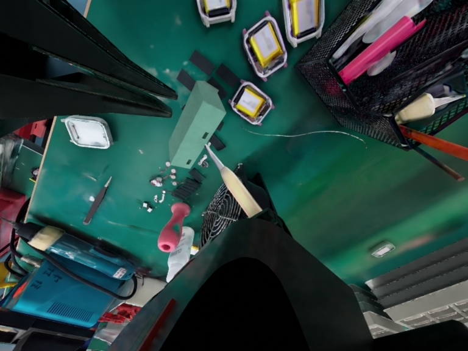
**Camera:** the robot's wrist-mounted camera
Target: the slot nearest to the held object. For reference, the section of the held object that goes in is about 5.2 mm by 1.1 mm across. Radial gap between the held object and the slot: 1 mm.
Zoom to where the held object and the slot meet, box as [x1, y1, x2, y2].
[160, 100, 260, 200]
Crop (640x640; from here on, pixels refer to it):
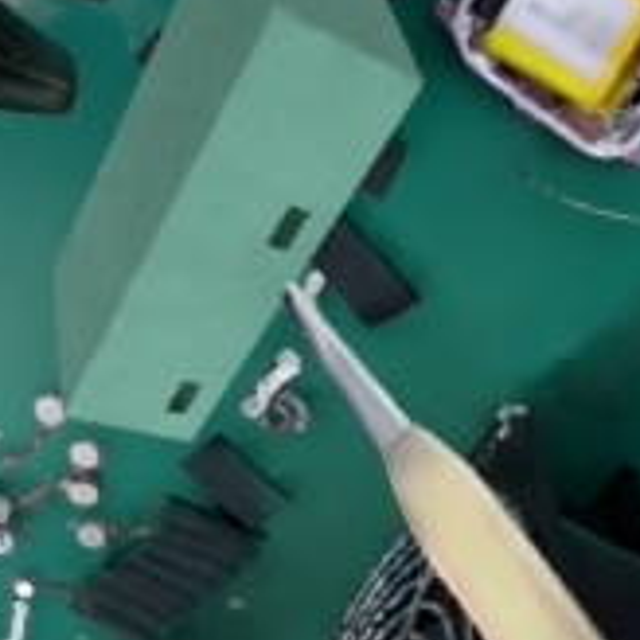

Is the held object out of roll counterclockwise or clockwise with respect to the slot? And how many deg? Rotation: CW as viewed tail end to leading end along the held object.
Hard to tell from this view: somewhere between 22° clockwise and 8° counterclockwise. I'd look again from closer, or from another side.

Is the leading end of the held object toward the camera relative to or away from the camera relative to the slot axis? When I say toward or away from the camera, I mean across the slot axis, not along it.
Away

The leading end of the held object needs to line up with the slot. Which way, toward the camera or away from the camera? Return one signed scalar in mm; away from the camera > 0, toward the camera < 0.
-6.3

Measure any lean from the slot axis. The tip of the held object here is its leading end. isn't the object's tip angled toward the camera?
yes

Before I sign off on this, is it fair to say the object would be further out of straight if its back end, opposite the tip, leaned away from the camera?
Yes

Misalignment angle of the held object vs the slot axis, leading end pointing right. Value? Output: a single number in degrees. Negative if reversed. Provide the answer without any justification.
-17

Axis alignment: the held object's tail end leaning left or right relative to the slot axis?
Right
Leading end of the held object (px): (287, 288)
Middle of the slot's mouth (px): (288, 228)
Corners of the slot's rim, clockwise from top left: (290, 204), (311, 212), (286, 252), (265, 244)
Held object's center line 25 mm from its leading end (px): (377, 411)
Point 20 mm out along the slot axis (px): (315, 329)
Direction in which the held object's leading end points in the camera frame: [-0.54, -0.71, 0.44]

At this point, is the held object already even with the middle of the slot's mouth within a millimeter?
No
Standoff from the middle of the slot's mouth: 4.6 mm
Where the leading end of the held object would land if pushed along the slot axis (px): (281, 267)
